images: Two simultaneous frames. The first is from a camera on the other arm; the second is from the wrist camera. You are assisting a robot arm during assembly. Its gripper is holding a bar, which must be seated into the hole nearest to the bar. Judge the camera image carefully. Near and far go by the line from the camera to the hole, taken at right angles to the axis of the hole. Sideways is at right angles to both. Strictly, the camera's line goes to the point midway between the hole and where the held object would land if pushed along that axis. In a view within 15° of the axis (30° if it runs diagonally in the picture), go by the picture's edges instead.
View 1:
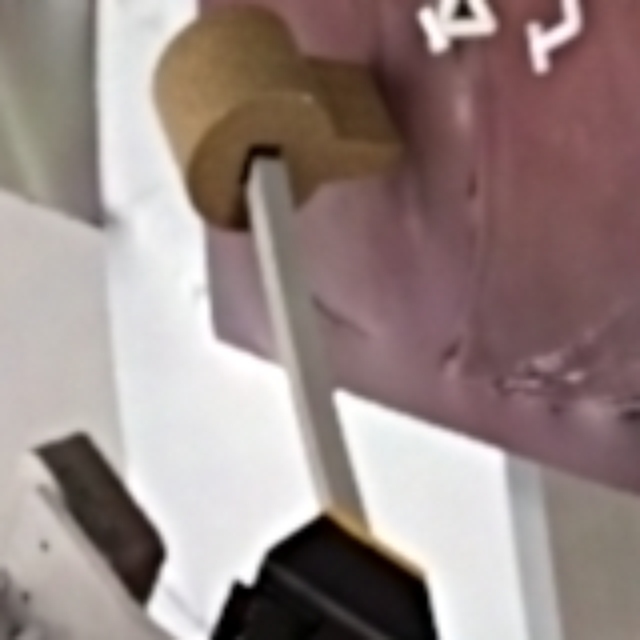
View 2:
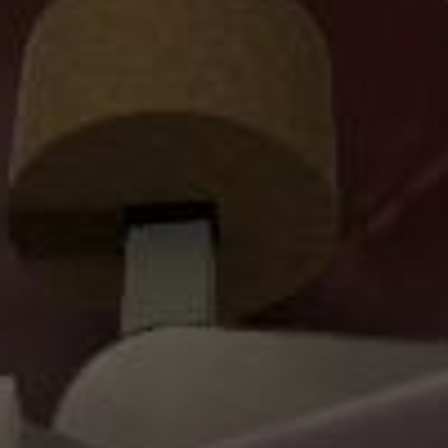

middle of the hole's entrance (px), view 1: (261, 164)
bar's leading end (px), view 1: (265, 175)
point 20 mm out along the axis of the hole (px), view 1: (280, 209)
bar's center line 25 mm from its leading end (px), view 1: (275, 229)
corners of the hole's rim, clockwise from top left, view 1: (249, 145), (283, 144), (272, 183), (239, 184)
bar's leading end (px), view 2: (172, 248)
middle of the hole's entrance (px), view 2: (172, 227)
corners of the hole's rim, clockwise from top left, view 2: (121, 205), (213, 199), (221, 248), (132, 254)
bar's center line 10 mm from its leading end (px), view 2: (171, 280)
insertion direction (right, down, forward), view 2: [-0.04, -0.80, 0.59]
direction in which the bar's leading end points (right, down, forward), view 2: [-0.06, -0.64, 0.77]
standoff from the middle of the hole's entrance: 5.3 mm
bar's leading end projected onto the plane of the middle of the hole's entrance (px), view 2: (173, 226)
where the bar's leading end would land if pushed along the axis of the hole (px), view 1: (260, 163)

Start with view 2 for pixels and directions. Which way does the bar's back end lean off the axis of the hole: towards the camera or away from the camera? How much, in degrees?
14.0° towards

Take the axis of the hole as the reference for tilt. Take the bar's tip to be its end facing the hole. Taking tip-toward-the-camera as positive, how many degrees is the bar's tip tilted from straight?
-14.0 degrees

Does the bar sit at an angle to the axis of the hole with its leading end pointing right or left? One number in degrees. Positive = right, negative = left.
0.5

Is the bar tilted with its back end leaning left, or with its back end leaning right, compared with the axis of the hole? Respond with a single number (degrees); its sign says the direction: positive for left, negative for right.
0.5
